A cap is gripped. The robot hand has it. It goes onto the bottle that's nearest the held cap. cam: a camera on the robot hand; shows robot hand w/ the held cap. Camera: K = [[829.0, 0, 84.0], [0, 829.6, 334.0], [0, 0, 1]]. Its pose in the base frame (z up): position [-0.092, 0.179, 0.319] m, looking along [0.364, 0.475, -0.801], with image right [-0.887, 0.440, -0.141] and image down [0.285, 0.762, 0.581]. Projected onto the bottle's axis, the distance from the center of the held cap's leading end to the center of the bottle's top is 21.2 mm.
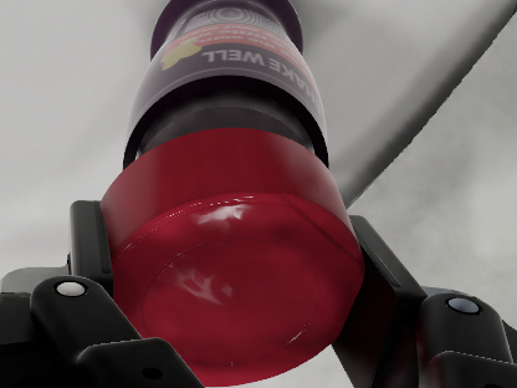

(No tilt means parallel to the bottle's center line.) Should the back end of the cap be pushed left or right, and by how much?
Left, 8°
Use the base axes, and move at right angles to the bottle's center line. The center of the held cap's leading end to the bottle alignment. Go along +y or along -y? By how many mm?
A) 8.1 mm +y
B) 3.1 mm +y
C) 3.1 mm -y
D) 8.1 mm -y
B
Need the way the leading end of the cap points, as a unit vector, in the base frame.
[0.06, -0.24, -0.97]
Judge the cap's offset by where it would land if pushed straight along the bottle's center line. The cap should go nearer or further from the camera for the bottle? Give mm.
Further, 2.7 mm.
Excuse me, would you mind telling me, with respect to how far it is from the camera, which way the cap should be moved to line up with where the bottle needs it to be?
Farther from the camera
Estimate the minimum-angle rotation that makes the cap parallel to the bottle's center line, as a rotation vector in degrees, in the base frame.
[14, 3, 0]
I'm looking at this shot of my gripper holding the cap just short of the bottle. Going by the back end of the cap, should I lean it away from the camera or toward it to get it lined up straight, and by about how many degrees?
Toward the camera, 12°
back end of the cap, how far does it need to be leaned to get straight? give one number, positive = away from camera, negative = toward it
-12°
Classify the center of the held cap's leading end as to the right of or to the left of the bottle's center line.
Left
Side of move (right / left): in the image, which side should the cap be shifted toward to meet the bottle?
Right
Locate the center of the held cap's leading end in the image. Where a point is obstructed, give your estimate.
[215, 233]
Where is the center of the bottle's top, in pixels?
[223, 197]
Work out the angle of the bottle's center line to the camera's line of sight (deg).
26
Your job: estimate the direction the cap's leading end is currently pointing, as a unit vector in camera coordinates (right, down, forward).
[-0.02, -0.73, 0.68]
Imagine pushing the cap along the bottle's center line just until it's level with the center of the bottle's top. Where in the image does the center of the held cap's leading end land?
[216, 186]
